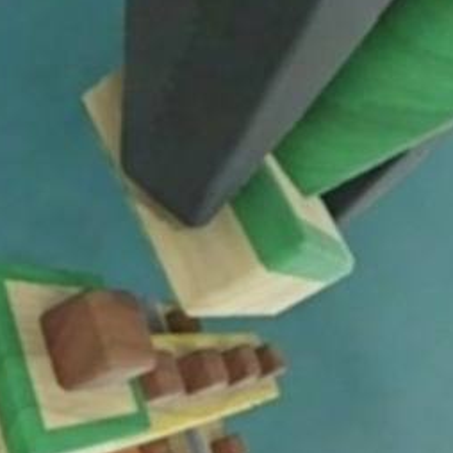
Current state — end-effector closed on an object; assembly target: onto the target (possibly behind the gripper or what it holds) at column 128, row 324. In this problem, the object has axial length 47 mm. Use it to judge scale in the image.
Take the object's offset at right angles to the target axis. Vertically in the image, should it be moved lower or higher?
Lower

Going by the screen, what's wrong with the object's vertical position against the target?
It's high

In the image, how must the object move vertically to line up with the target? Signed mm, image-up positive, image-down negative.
-10 mm

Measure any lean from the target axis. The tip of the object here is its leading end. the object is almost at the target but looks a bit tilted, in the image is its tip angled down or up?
its tip is angled down.

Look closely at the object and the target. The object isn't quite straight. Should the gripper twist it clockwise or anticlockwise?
clockwise

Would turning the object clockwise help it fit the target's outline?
Yes.

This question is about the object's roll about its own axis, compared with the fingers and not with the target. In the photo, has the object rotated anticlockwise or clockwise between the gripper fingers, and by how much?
It has rotated 2° anticlockwise between the fingers.

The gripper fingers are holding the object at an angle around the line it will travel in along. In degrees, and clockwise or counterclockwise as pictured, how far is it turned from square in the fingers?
2 degrees, counterclockwise
